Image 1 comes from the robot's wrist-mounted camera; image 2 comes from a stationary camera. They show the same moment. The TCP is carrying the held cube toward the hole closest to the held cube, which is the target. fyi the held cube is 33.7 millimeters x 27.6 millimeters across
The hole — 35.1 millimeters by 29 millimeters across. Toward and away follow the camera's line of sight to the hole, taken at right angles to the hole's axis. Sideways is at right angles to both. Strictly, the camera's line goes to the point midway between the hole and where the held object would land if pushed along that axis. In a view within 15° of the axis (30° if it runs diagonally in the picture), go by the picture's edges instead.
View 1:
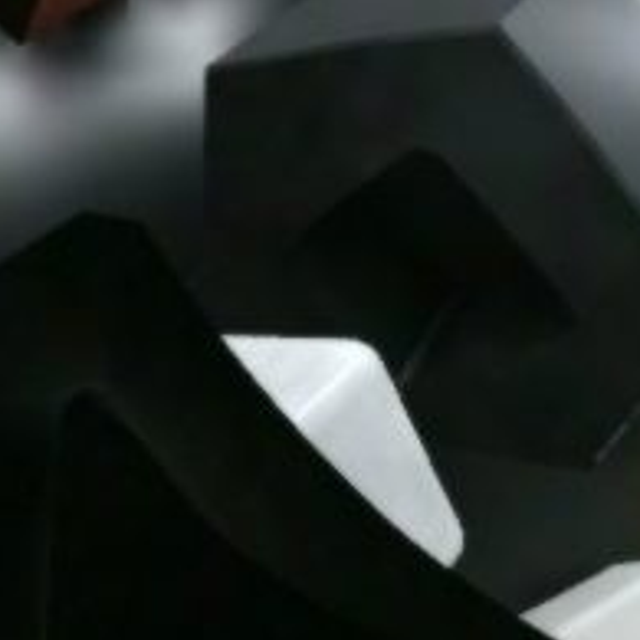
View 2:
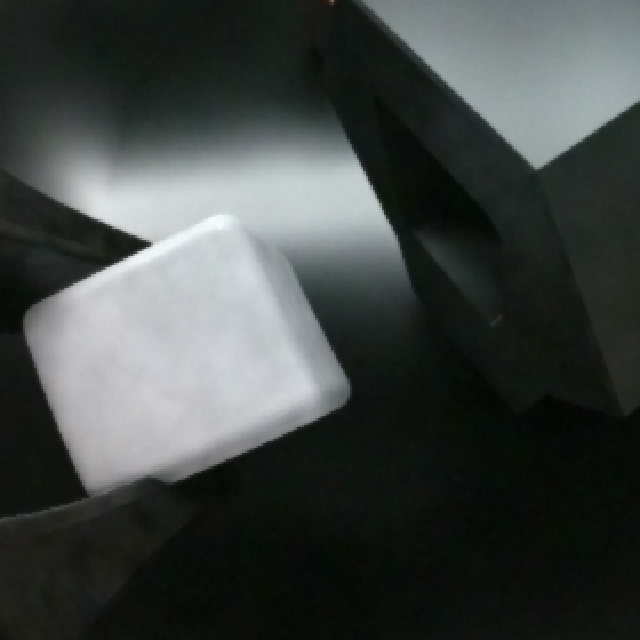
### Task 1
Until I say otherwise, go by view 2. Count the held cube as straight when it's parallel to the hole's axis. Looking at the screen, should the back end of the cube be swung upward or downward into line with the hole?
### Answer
downward

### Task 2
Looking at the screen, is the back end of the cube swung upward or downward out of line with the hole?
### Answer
upward

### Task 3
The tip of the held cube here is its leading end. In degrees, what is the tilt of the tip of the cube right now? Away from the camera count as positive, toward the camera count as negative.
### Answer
-7°

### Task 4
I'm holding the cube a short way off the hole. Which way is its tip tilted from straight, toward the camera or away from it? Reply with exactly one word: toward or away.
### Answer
toward
